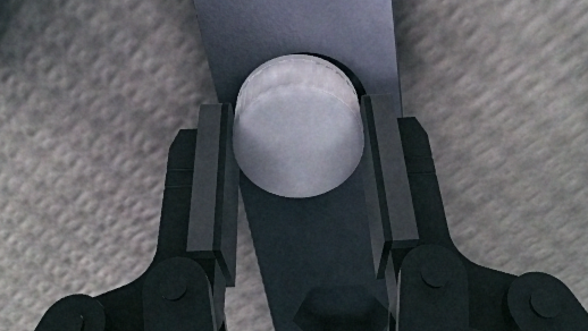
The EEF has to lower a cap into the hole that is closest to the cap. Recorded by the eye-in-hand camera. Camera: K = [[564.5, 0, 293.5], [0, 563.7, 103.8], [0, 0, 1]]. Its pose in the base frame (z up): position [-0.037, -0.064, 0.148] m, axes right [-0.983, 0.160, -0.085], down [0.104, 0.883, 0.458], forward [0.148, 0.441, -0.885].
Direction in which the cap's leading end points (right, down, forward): [-0.01, -0.45, 0.89]
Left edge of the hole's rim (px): (245, 100)
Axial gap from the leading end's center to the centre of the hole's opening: 2 mm

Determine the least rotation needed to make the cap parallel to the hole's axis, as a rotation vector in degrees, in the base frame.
[0, 5, 0]
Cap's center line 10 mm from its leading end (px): (297, 129)

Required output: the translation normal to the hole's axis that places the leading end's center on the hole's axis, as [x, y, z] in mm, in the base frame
[-2.1, 1.0, 0.0]

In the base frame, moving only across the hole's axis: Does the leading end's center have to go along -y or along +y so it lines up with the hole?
+y
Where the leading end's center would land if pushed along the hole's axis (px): (297, 107)
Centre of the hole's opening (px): (306, 110)

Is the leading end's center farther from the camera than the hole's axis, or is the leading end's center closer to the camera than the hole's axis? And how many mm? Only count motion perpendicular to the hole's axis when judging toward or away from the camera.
0 mm
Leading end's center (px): (297, 110)

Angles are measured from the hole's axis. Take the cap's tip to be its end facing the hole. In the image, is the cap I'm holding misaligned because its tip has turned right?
No

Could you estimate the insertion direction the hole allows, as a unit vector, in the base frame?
[0.00, 0.00, -1.00]
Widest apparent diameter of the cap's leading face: 122 px
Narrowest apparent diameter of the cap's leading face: 108 px
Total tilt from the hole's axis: 5°
